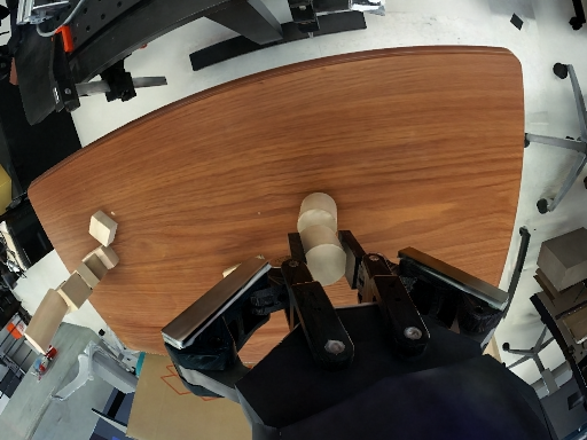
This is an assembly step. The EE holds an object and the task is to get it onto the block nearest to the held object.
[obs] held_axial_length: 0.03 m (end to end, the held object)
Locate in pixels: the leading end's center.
(316, 244)

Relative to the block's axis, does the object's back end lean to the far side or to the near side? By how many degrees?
near side, 9°

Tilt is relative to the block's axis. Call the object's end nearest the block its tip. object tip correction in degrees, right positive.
11

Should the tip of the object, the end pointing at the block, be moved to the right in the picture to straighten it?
Yes

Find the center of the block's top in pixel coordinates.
(317, 227)

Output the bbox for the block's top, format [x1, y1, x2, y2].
[297, 209, 337, 243]

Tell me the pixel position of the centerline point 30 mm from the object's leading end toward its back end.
(324, 266)

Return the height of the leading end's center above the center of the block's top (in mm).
13.5 mm

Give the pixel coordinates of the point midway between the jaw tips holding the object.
(318, 245)

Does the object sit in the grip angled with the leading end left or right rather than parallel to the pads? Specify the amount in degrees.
0°

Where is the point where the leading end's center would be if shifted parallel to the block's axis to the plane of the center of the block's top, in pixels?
(316, 233)

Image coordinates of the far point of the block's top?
(316, 244)

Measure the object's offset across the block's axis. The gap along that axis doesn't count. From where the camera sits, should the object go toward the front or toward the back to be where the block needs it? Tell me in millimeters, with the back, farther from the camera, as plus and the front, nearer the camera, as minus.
-5.3 mm

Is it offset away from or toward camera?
Away

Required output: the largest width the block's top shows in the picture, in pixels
40 px

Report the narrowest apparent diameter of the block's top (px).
35 px
